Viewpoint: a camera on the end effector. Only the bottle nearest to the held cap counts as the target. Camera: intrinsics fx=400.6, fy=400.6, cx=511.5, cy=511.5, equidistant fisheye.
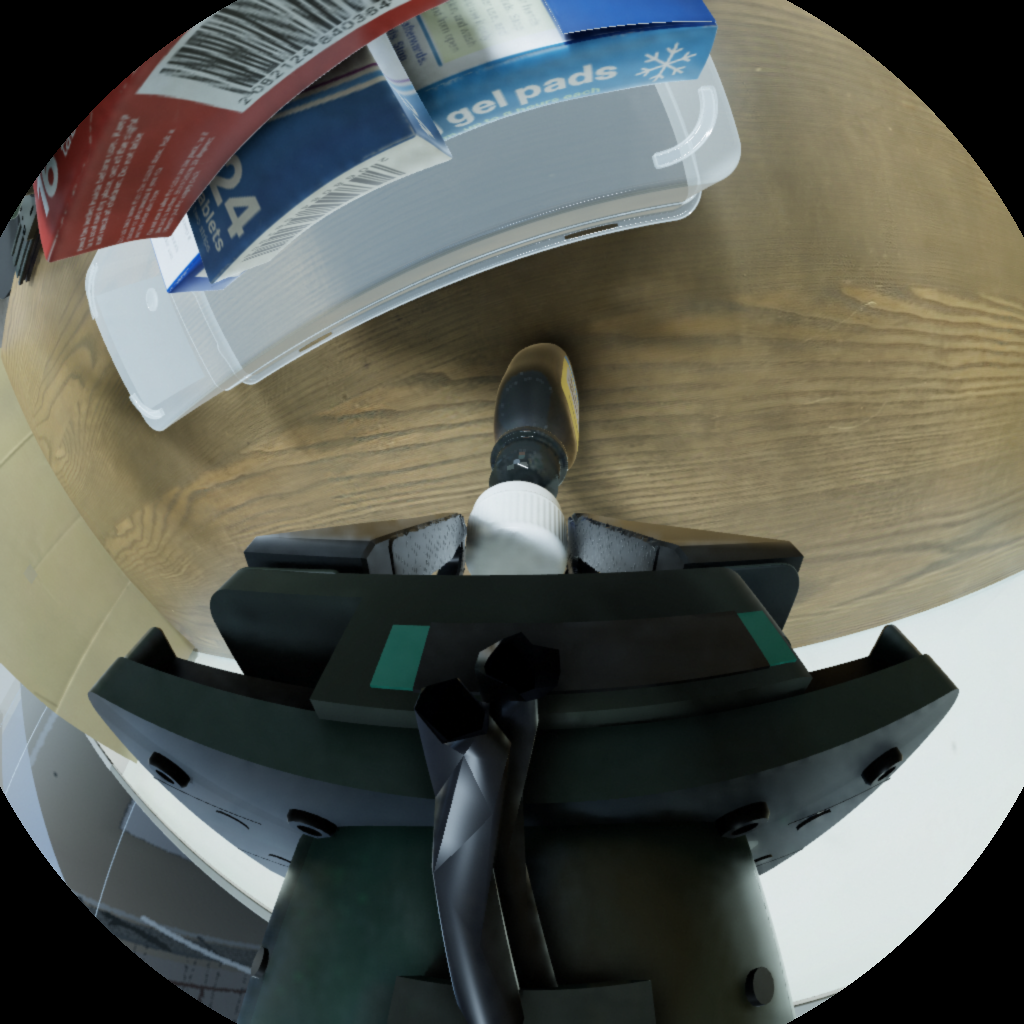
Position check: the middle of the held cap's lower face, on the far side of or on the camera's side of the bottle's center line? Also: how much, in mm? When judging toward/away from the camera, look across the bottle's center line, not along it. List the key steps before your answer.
Leading end at [517, 517], bottle at [523, 487]
Gap along the axis ≈ 13.4 mm
Pushed straight on, it lands at [522, 493]
Its miss has a component of 5.6 px away from the camera
Scale that way ≈ 2.34 px/mm
Offset = 5.6 / 2.34 = 2.4 mm
So: 2.4 mm to the far side
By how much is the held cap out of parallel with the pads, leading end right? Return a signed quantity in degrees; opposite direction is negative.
1
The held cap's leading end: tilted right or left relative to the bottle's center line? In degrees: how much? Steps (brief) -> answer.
Leading end at [517, 517]
20 mm back along its center line: [516, 561]
If it were straight, that would be at [506, 561]
The difference has a component of 9.1 px right
At about 3.52 px/mm, that's 9.1 / 3.52 = 2.6 mm
Its back end leans asin(2.6 / 20) = 7° that way, so its leading end points left
So: 7° left
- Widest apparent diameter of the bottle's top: 70 px
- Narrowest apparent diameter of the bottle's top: 56 px
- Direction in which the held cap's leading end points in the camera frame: [0.03, -0.62, 0.78]
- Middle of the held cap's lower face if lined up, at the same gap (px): [517, 511]
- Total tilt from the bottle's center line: 8°
